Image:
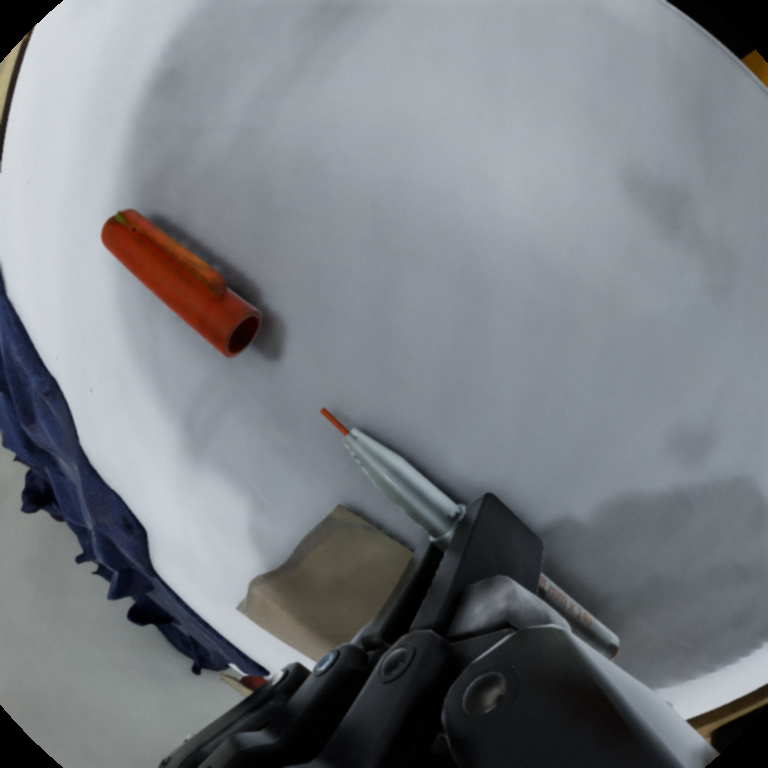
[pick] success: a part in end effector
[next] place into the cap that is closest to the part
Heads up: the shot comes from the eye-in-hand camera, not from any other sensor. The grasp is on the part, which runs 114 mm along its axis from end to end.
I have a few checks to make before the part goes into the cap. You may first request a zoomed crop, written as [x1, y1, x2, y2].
[160, 260, 450, 550]
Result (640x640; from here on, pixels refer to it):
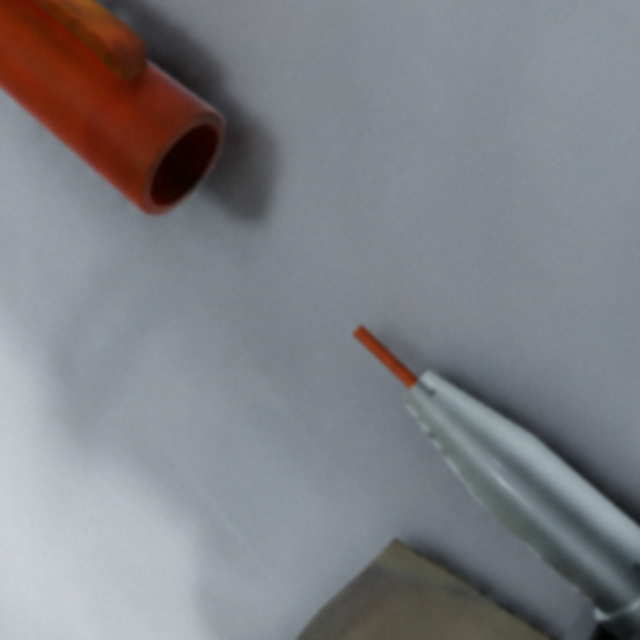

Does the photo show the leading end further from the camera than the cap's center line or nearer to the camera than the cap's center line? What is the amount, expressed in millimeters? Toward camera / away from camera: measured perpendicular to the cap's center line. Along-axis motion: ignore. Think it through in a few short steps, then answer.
Leading end at [357, 330], cap at [184, 165]
Gap along the axis ≈ 22.7 mm
Pushed straight in, it lands at [192, 203]
Its miss has a component of 28.9 px further from the camera
Scale that way ≈ 4.08 px/mm
Offset = 28.9 / 4.08 = 7.1 mm
Answer: further, 7.1 mm

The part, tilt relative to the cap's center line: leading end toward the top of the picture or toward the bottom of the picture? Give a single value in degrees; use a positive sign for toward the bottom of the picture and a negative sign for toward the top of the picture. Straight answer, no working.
-7

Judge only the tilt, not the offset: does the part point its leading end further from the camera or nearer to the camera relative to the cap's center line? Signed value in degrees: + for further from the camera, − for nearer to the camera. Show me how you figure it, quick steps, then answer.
If it were straight, the part would be seen about 81° from end-on
It's seen about 81° from end-on
Its rear end leans 81 - 81 = 0°
Answer: 0

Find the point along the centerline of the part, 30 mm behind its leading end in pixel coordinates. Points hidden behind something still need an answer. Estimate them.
[576, 530]

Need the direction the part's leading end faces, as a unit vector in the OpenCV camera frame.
[-0.73, -0.67, 0.07]

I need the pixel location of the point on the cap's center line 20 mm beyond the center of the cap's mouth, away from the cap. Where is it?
[340, 284]

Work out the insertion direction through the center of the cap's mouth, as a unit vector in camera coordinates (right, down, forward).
[-0.81, -0.58, 0.05]

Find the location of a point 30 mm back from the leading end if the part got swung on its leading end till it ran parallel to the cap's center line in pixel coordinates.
[598, 502]

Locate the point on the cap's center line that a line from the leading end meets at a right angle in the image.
[363, 301]
